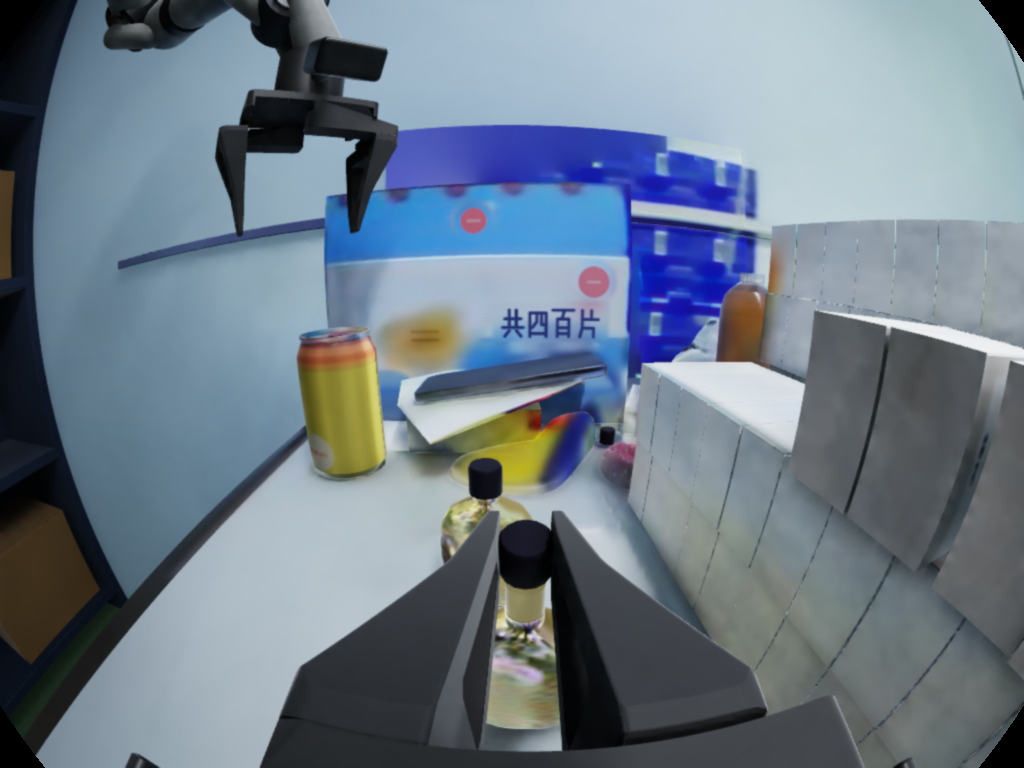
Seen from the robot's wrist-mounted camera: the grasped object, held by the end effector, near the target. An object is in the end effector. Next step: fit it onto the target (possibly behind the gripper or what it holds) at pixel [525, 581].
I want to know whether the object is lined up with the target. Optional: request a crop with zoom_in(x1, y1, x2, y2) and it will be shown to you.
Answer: zoom_in(480, 500, 600, 620)
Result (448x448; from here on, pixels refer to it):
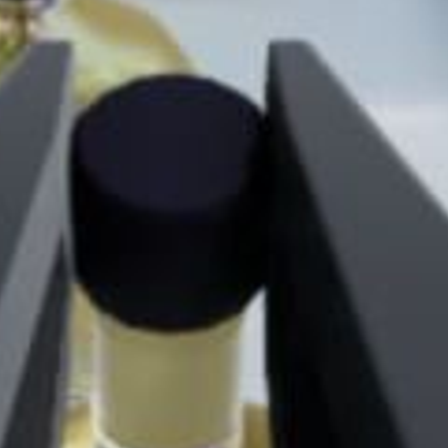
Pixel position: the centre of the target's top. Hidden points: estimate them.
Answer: (170, 305)
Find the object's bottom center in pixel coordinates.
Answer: (171, 258)
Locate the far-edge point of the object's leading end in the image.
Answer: (172, 184)
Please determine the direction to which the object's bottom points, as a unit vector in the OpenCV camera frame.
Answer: [0.01, 0.89, 0.45]
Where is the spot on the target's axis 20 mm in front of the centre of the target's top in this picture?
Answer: (173, 95)
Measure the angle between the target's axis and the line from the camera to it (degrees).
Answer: 47
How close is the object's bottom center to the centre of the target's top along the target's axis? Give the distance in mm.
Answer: 3.2 mm
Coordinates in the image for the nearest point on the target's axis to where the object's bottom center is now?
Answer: (170, 274)
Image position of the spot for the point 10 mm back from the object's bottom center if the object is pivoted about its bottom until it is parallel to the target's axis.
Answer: (172, 156)
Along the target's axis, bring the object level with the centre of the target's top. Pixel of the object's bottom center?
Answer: (170, 288)
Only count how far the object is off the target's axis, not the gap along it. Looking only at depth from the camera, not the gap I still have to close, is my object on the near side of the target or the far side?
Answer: It's on the far side.
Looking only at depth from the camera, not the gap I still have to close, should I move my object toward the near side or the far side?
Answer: Toward the near side.
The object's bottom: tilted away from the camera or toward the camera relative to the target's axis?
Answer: away
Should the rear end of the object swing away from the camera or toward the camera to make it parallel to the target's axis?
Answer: away
